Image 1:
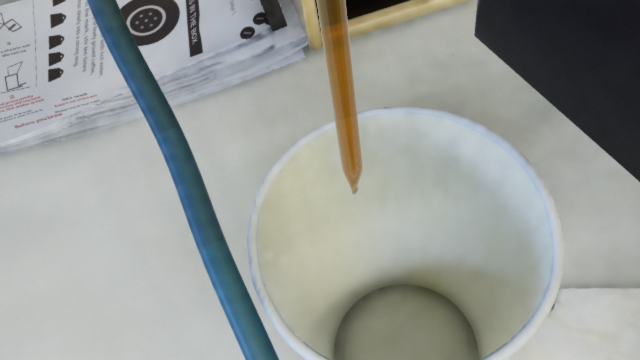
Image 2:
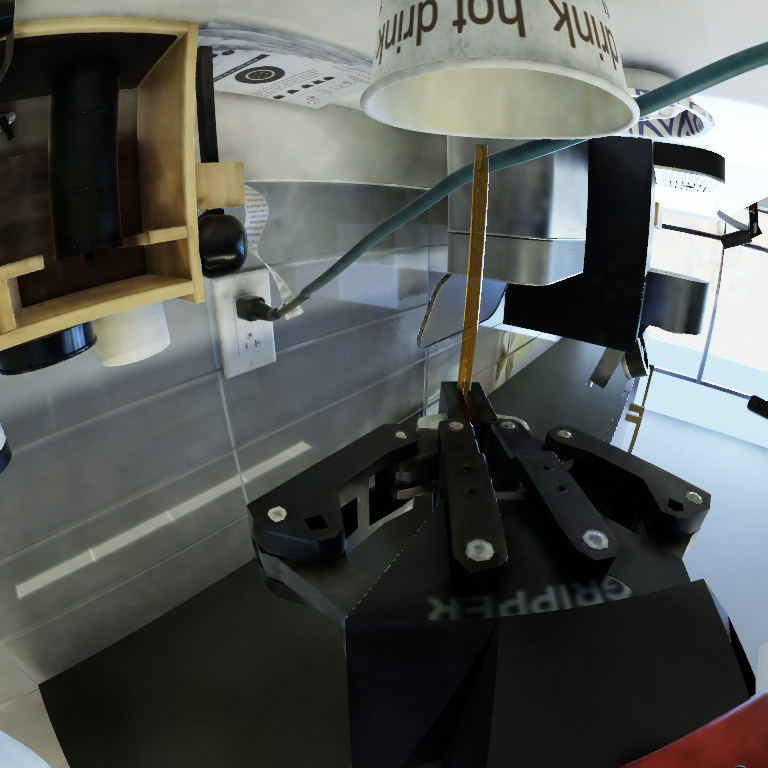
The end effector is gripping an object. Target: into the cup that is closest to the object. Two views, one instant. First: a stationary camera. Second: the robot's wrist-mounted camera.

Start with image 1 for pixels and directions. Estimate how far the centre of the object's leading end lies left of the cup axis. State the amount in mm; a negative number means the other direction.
11.0
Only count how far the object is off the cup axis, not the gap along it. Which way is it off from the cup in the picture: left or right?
Left
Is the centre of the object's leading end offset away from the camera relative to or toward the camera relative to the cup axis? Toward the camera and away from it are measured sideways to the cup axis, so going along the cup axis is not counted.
away
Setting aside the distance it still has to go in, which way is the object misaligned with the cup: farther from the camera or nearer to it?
Farther
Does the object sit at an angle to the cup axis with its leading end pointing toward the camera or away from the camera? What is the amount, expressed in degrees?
toward, 2°
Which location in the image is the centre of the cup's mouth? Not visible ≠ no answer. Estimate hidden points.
(398, 227)
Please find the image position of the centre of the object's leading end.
(355, 188)
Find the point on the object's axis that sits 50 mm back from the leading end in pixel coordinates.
(338, 55)
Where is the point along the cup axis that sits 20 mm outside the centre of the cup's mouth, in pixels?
(397, 189)
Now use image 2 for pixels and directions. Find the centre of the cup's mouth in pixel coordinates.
(499, 112)
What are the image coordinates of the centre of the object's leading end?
(482, 144)
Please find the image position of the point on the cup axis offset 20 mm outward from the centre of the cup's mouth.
(500, 169)
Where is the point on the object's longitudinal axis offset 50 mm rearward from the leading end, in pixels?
(474, 279)
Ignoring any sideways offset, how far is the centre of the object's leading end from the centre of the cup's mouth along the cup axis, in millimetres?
9.3 mm
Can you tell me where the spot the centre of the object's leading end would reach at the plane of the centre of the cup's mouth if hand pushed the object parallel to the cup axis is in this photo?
(481, 120)
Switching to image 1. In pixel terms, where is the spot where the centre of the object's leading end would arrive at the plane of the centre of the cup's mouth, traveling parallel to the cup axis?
(357, 205)
